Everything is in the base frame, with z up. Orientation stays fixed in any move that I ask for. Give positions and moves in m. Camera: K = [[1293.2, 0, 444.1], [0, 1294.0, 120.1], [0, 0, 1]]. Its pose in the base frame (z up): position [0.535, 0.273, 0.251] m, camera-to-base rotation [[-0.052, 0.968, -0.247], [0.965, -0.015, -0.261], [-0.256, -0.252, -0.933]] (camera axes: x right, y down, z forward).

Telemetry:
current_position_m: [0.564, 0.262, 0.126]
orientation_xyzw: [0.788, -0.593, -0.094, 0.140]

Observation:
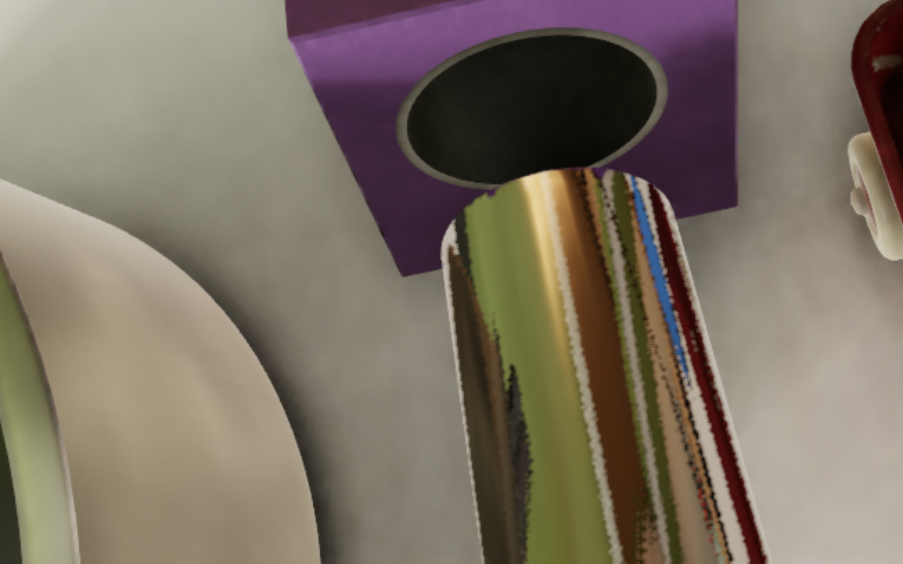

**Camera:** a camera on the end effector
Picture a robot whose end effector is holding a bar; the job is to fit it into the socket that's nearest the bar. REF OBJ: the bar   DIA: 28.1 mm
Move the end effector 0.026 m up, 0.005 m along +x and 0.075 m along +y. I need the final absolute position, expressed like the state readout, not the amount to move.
[0.569, 0.337, 0.152]
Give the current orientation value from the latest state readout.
[0.788, -0.593, -0.094, 0.140]
